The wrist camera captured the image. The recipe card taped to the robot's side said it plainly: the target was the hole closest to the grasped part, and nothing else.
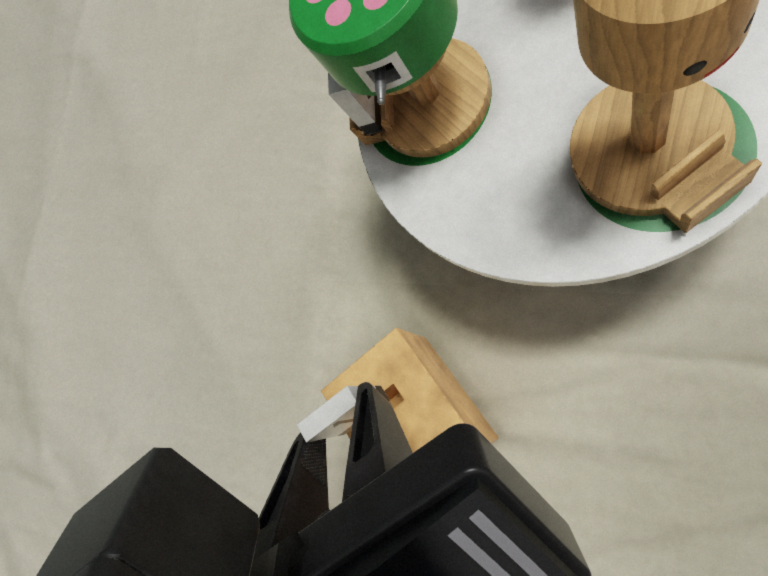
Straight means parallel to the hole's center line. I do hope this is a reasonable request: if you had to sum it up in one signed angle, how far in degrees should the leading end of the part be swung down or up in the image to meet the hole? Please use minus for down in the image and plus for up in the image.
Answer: -2°
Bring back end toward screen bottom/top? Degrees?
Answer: Toward screen top, 2°
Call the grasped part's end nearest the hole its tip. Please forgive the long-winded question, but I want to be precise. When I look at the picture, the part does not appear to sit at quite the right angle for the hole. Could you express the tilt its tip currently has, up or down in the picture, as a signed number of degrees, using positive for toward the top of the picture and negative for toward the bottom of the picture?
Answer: +2°
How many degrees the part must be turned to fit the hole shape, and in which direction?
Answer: 2° counterclockwise
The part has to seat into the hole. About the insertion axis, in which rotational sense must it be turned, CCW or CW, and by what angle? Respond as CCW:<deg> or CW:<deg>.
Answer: CCW:2
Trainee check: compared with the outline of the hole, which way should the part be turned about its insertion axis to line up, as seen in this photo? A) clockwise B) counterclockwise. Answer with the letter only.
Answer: B
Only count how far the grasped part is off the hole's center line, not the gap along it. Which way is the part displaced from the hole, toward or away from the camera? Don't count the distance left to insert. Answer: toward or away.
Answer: toward
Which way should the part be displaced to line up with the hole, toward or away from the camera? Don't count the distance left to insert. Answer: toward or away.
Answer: away
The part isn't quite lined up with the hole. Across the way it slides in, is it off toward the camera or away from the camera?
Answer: toward
